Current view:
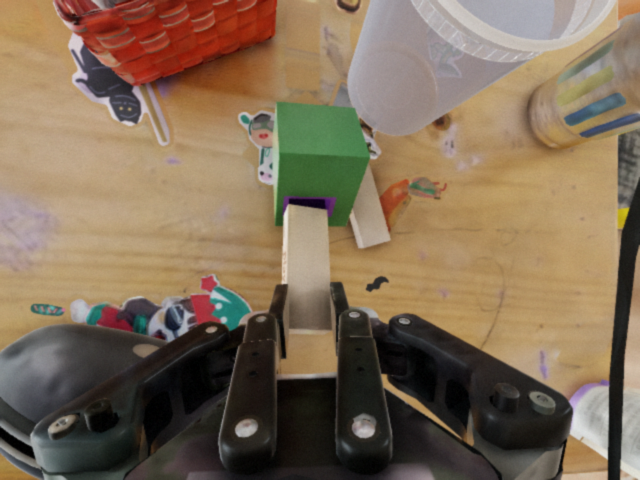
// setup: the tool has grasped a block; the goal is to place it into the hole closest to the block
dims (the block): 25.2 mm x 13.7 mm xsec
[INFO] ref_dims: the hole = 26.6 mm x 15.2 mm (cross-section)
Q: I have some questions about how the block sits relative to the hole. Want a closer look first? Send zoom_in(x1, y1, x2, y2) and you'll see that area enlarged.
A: zoom_in(230, 190, 440, 400)
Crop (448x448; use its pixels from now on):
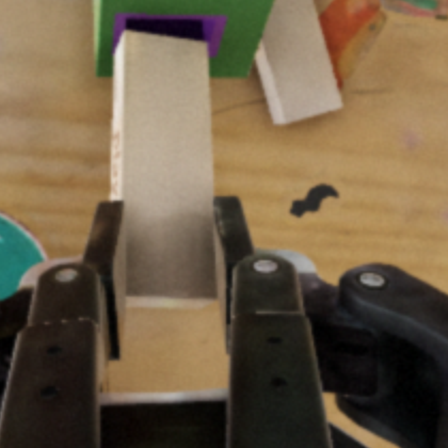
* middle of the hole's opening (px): (168, 36)
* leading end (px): (160, 47)
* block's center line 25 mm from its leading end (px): (161, 123)
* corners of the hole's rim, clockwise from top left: (126, 17), (215, 20), (207, 53), (122, 52)
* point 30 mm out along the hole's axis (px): (178, 117)
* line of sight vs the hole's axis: 49°
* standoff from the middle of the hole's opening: 4.3 mm
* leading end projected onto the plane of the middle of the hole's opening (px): (159, 36)
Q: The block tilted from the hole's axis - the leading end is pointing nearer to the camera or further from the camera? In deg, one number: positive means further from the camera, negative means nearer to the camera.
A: -9
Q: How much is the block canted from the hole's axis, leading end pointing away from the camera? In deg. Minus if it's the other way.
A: -9
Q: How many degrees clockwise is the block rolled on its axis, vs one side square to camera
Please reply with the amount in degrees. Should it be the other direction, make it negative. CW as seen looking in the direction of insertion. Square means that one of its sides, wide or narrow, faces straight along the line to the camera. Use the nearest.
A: 15
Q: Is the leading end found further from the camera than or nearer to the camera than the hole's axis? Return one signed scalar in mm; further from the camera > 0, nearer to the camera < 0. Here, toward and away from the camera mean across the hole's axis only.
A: -0.3
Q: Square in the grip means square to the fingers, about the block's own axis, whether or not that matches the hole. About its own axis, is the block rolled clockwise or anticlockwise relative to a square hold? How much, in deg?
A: 17° clockwise
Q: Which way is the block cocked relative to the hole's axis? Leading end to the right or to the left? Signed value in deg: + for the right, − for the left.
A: 5
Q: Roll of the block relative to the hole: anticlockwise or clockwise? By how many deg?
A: 8° clockwise
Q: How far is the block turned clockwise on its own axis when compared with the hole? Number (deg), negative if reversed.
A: 8
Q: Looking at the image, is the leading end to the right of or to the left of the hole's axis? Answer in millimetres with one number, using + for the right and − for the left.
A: -2.7
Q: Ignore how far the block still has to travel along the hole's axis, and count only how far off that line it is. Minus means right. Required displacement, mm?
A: -2.7 mm
